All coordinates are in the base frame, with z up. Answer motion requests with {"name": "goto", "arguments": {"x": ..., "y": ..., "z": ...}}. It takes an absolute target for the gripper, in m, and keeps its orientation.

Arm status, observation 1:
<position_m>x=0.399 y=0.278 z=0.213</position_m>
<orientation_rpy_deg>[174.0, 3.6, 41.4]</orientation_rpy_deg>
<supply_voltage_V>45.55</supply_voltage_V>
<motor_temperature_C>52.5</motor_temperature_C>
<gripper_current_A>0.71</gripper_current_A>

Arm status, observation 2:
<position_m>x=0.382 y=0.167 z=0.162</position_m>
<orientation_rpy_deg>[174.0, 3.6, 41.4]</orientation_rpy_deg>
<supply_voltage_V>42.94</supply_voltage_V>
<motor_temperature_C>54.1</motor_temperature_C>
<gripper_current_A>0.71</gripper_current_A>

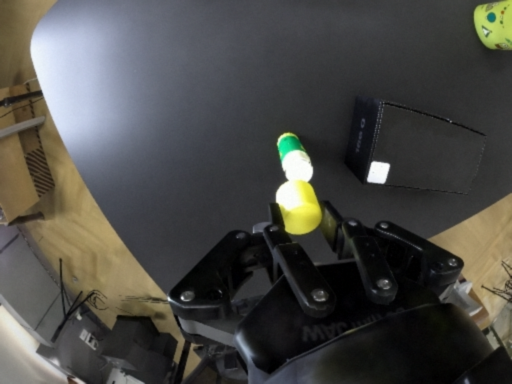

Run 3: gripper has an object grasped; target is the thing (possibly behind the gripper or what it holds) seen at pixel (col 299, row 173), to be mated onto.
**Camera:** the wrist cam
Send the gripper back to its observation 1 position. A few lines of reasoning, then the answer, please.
Now at x=0.382 y=0.167 z=0.162
Move by x=0.017 y=0.111 z=0.051
x: 0.382 + 0.017 = 0.399
y: 0.167 + 0.111 = 0.278
z: 0.162 + 0.051 = 0.213
Answer: {"name": "goto", "arguments": {"x": 0.399, "y": 0.278, "z": 0.213}}
